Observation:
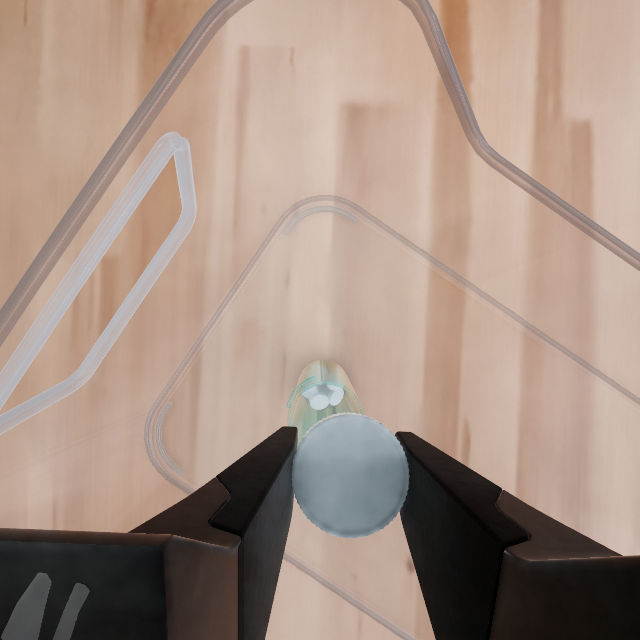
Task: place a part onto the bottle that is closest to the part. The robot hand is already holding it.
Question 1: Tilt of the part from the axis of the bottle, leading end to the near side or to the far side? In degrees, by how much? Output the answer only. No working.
Far side, 11 degrees
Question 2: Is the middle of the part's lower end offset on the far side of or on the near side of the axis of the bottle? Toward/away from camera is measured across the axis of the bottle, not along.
Far side
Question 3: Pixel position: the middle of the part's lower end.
(348, 469)
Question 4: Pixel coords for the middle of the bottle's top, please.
(326, 420)
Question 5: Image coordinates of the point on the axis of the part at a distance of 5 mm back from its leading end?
(350, 473)
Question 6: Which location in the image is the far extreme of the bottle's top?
(331, 458)
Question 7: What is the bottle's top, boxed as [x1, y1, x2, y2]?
[287, 381, 365, 458]
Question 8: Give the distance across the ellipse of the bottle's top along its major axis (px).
78 px
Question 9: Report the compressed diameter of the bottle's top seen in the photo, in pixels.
76 px
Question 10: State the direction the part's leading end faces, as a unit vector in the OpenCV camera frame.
[-0.01, 0.18, 0.98]
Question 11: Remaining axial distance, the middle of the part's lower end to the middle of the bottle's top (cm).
Can't tell exactly from nearly end-on: about 1.60 to 3.00 cm. A look from the side would settle it.
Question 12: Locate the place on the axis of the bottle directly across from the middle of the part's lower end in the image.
(328, 446)
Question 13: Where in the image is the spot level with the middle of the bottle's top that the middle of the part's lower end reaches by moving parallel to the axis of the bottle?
(342, 438)
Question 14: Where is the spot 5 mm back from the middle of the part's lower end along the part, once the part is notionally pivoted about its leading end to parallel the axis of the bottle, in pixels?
(350, 478)
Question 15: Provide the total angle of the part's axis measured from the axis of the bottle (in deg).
11 degrees
